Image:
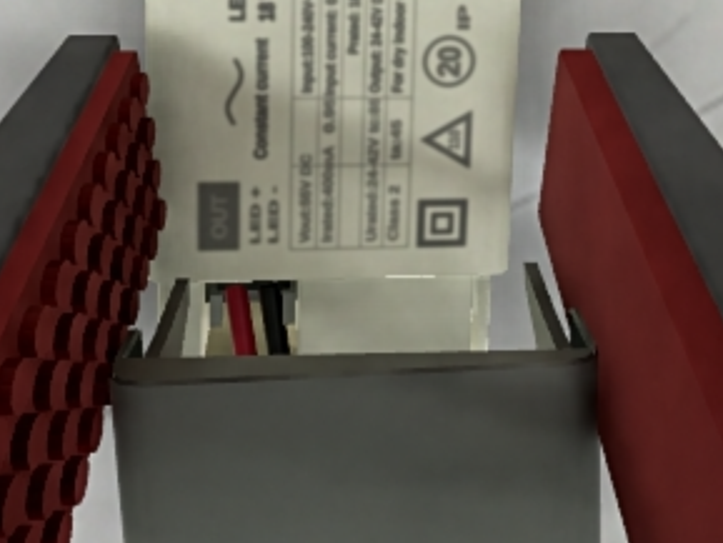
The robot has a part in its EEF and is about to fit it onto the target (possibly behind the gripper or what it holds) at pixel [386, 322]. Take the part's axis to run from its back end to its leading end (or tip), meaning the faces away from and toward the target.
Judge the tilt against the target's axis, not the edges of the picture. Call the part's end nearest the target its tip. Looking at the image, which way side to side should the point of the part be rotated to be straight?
Left
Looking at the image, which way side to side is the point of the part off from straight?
Right
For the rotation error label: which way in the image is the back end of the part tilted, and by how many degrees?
Left, 5.1°
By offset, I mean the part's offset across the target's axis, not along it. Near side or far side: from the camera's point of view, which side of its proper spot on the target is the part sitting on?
Near side
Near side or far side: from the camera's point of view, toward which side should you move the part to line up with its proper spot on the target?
Far side
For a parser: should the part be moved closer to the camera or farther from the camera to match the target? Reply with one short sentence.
It should be moved farther from the camera.
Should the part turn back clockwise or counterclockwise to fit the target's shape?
clockwise
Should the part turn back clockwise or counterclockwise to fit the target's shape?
clockwise
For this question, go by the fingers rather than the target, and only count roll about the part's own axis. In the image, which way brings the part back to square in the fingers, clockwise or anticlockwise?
clockwise
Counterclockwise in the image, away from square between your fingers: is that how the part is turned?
Yes
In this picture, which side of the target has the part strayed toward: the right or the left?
It has strayed toward the left.
